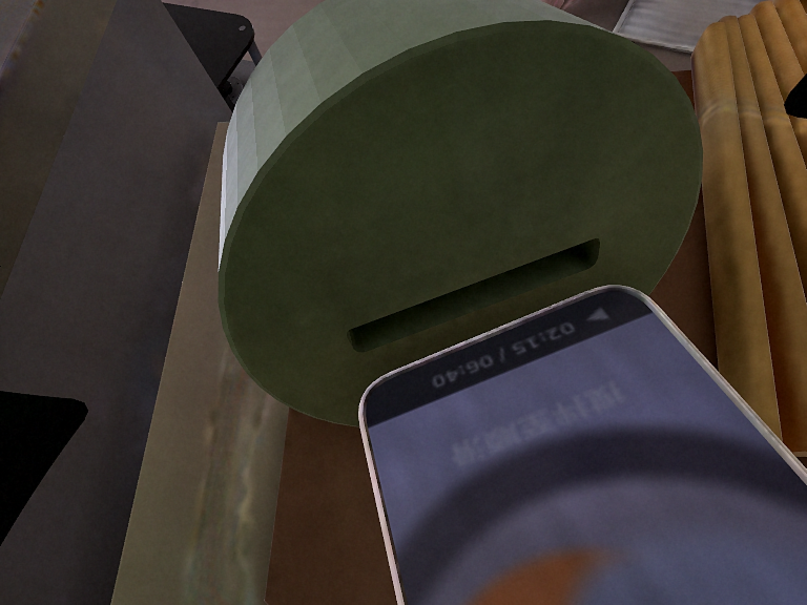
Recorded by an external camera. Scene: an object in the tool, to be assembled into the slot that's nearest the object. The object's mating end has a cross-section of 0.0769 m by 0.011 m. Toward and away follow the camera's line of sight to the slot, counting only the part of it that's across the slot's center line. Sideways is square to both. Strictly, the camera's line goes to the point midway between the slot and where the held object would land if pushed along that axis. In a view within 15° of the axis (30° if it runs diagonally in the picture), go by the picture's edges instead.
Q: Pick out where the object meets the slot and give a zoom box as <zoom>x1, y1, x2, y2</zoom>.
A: <zoom>280, 125, 760, 605</zoom>
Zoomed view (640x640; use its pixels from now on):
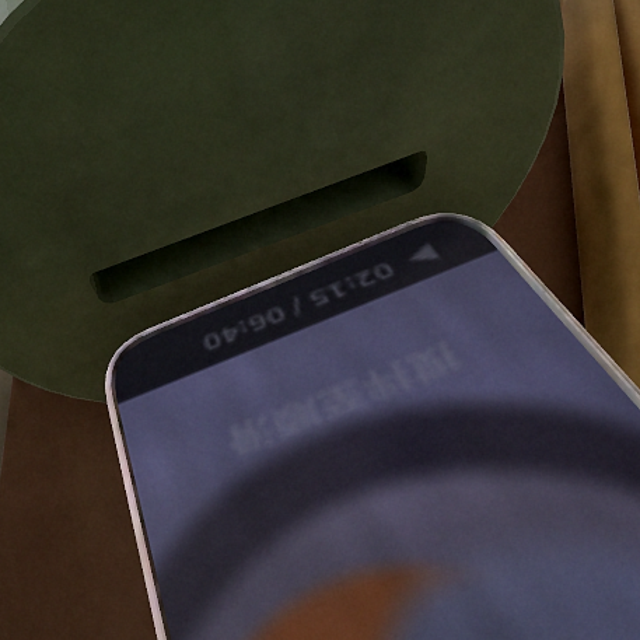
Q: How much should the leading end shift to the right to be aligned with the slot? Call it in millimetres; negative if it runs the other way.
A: 2
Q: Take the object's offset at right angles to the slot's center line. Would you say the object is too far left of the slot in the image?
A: Yes
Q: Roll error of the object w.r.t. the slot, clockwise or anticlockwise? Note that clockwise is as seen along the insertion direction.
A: anticlockwise
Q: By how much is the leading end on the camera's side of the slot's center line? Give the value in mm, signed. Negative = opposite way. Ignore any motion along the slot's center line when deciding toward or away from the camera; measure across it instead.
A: 2
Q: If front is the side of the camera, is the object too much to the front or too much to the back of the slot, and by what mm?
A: Too much to the front, 2 mm.
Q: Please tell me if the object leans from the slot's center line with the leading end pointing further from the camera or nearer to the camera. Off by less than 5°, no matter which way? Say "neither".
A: neither
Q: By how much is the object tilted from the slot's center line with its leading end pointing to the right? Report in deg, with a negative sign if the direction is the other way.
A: 1
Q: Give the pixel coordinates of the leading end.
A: (280, 285)
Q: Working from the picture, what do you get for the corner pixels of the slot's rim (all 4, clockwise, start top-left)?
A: (86, 275), (428, 148), (423, 187), (103, 306)
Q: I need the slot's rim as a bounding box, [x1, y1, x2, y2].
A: [86, 148, 428, 306]
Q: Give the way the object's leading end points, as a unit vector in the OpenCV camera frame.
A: [-0.26, -0.70, 0.66]
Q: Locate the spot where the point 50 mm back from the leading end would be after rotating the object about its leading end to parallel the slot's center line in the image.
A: (423, 551)
